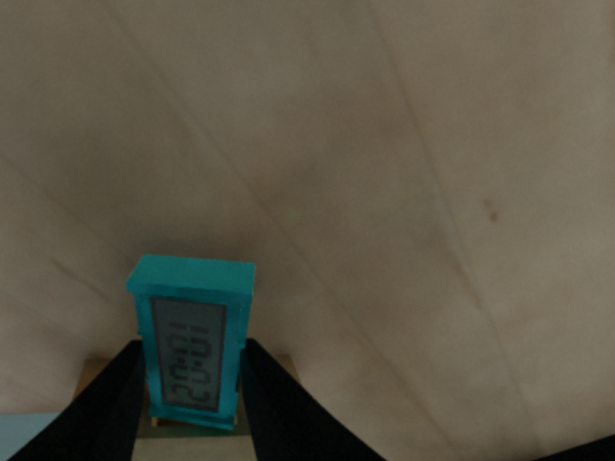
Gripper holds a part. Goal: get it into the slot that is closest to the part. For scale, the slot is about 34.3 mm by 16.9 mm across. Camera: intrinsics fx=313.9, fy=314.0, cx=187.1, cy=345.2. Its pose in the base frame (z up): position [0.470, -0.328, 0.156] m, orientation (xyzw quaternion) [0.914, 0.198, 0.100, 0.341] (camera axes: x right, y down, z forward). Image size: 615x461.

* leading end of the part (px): [193, 406]
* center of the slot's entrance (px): [193, 408]
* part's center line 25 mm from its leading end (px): [193, 364]
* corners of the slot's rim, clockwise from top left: [153, 393], [232, 391], [237, 424], [151, 426]
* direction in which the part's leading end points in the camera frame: [0.02, 0.73, 0.68]
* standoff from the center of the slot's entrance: 0.19 cm
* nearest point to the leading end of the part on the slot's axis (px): [193, 405]
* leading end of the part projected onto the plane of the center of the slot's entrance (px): [193, 409]
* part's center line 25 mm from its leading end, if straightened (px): [194, 363]

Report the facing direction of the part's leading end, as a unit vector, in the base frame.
[0.45, -0.89, -0.03]

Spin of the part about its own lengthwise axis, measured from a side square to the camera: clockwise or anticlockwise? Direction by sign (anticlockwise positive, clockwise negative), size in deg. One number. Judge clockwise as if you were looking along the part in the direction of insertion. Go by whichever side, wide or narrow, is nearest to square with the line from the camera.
-11

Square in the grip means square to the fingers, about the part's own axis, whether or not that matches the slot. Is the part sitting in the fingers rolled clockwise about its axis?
yes

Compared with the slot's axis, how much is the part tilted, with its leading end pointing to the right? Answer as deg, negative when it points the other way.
1

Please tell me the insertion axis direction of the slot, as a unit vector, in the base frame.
[0.44, -0.90, 0.00]

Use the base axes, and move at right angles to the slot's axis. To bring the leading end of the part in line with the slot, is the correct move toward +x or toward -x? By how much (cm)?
0.01 cm -x

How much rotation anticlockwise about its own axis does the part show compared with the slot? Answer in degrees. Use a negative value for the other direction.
-13

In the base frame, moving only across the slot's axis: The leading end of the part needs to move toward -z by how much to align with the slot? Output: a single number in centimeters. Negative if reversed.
0.09
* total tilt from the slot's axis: 2°
